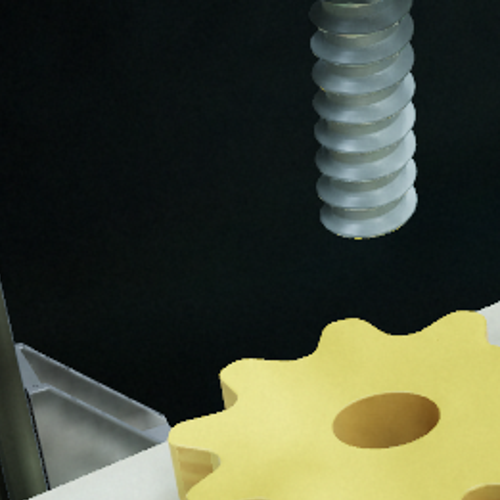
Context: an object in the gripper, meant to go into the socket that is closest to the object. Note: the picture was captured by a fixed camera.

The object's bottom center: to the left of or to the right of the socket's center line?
Right
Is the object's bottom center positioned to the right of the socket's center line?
Yes
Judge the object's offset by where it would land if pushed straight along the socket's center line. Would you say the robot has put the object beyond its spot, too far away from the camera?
No
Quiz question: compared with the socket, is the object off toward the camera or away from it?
Toward it
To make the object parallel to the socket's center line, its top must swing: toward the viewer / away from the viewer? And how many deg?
9.9 degrees away
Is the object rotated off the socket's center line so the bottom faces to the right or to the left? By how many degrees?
5.7 degrees left
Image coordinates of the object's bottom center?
(365, 218)
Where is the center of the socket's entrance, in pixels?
(386, 419)
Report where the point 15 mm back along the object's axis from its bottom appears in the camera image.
(362, 113)
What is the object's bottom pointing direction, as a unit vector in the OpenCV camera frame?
[-0.01, 0.76, 0.65]
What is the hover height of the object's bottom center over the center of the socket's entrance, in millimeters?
29.3
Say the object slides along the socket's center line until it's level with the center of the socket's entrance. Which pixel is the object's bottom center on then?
(398, 430)
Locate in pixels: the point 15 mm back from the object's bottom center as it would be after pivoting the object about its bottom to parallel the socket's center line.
(348, 103)
